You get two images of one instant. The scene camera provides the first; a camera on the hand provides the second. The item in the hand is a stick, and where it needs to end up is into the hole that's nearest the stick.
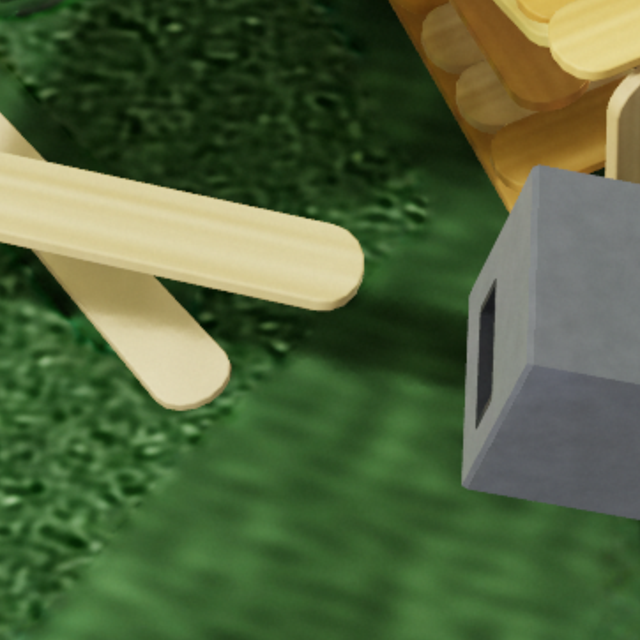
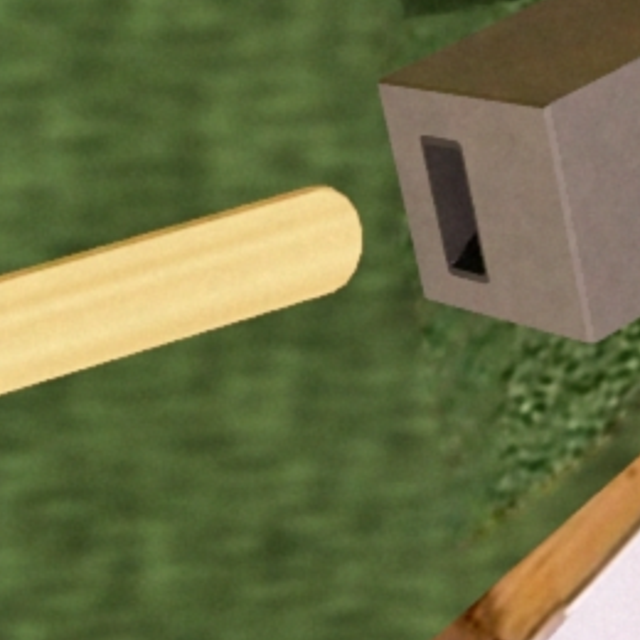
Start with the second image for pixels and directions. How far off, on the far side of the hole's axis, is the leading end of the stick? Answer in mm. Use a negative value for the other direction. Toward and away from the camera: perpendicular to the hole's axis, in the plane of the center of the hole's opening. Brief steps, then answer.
The second image: leading end at [357, 228], hole at [454, 209]
The first image: leading end at [363, 275], hole at [485, 353]
Let g be the gap along the axis, d the offset away from the second image's camera, and s the offset downward in the second image
s ≈ -2.6 mm
In the second image it looks 8.2 mm out along the axis: 0.82 g + 0.57 d = 8.2
In the first image it looks -5.2 mm across the axis (down is positive): 0.88 d + 0.47 s = -5.2
Solving: g = 13.1 mm, d = -4.5 mm
Answer: -4.5

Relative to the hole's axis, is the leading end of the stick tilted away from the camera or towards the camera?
Towards

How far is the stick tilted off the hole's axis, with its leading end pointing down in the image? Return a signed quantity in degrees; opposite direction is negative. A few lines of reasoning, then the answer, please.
Leading end at [357, 228]
30 mm back along its center line: [55, 318]
If it were straight, that would be at [86, 369]
The difference has a component of 59.9 px up in the image
At about 11.89 px/mm, that's 59.9 / 11.89 = 5.0 mm
Its back end leans asin(5.0 / 30) = 10° that way, so its leading end points down in the image
Answer: 10

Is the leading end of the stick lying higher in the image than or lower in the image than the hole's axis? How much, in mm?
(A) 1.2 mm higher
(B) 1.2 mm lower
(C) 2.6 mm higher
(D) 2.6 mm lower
C
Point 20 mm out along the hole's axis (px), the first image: [284, 316]
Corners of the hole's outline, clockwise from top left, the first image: [495, 284], [491, 394], [476, 422], [480, 313]
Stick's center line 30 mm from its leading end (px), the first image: [57, 209]
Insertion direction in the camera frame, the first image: [0.97, 0.17, 0.17]
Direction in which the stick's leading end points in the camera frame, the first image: [0.98, 0.21, 0.00]
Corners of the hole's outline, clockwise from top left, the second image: [422, 142], [459, 149], [486, 276], [449, 267]
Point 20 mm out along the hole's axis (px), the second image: [289, 296]
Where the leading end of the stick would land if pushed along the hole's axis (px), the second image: [467, 171]
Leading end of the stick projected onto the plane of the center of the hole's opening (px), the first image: [495, 300]

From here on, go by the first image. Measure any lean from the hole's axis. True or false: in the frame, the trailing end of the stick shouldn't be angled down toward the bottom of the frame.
False

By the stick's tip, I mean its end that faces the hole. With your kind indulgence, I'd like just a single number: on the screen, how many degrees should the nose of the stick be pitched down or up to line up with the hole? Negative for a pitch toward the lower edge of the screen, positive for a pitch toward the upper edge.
+2°
